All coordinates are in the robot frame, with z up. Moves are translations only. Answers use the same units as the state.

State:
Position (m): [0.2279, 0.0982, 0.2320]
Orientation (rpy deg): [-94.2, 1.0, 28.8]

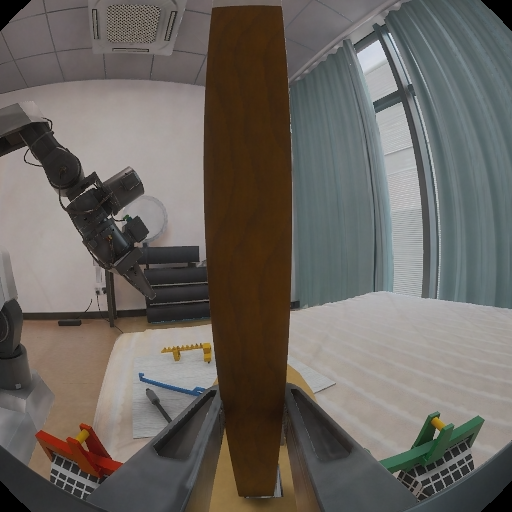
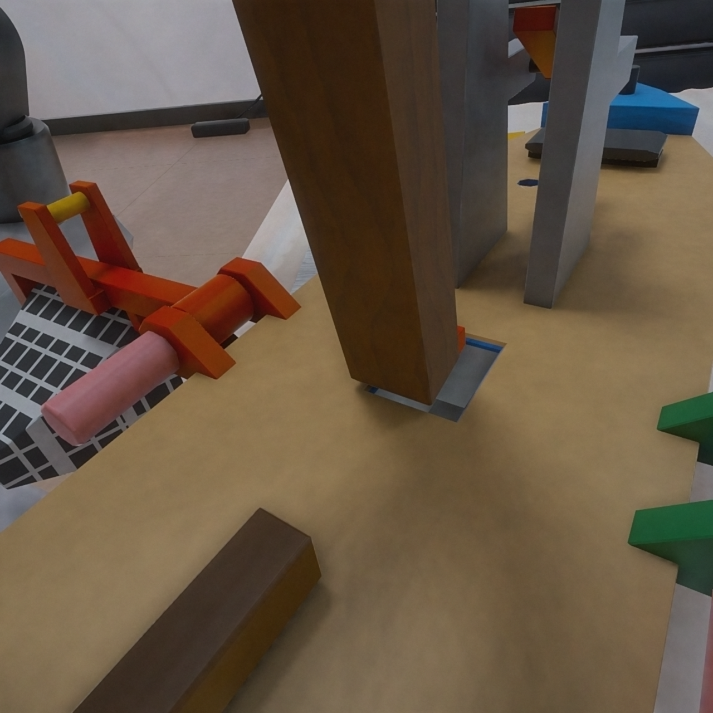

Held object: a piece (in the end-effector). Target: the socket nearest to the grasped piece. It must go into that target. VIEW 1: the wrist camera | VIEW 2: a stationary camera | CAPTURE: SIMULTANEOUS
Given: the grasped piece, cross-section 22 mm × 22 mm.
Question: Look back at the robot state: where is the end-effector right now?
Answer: [0.2279, 0.0982, 0.2320]
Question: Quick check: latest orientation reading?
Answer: [-94.2, 1.0, 28.8]
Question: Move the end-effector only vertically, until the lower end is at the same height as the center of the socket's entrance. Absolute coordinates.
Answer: [0.2279, 0.0982, 0.2288]
